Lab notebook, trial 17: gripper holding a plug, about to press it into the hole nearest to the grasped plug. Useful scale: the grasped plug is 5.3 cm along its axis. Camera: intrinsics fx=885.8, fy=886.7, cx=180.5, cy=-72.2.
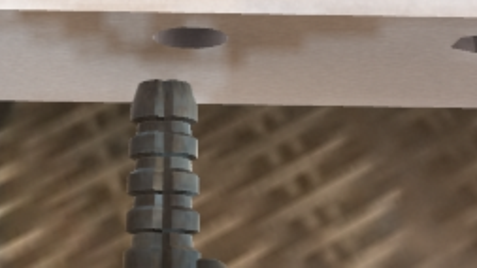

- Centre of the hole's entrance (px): [191, 38]
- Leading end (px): [164, 83]
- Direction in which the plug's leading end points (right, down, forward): [0.01, -0.91, 0.41]
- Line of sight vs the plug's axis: 76°
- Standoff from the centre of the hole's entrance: 5.6 mm
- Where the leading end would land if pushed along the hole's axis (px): [165, 43]
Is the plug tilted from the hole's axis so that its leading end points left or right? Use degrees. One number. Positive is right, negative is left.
0
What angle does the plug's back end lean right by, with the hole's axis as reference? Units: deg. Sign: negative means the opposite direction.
0
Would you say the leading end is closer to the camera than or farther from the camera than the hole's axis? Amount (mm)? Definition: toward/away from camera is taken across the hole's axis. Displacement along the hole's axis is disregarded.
Farther, 2.8 mm
